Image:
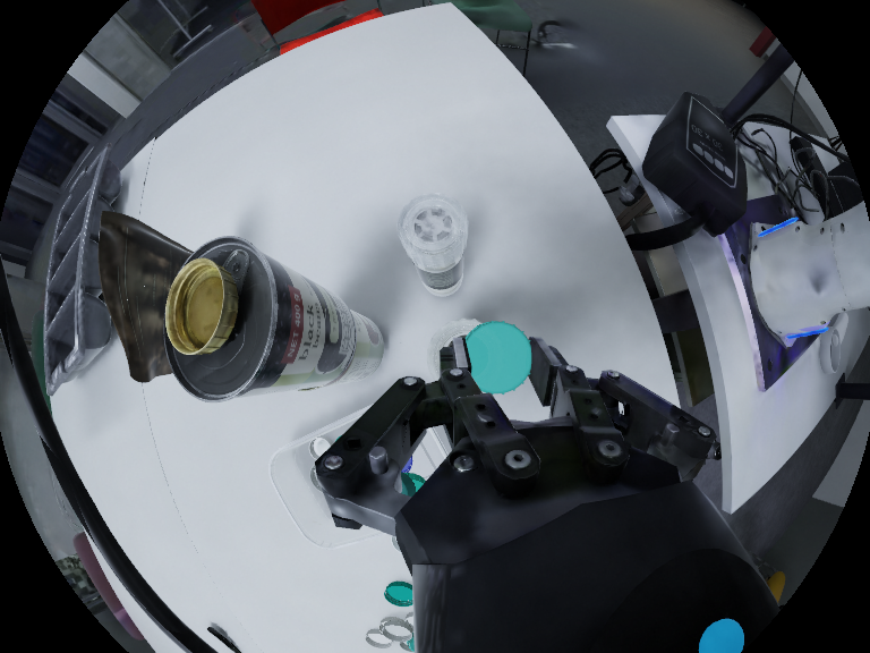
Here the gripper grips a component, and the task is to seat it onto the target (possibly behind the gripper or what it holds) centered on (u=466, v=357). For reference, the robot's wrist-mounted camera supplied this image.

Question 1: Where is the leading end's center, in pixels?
(495, 357)
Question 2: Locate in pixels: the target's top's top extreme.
(465, 317)
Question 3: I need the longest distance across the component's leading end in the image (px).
72
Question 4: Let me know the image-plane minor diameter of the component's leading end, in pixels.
69
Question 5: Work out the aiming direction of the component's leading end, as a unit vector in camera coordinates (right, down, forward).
[0.02, 0.09, 1.00]
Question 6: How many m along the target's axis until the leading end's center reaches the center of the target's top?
Hard to tell when looking along the axis: roughly 0.000 to 0.017 m. A side view would help.
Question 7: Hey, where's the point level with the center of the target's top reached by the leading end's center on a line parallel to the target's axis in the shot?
(493, 357)
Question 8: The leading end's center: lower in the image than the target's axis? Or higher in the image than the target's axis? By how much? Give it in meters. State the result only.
0.001 m lower
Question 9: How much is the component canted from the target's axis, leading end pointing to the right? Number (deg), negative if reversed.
-4
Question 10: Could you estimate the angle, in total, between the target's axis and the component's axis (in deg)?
4
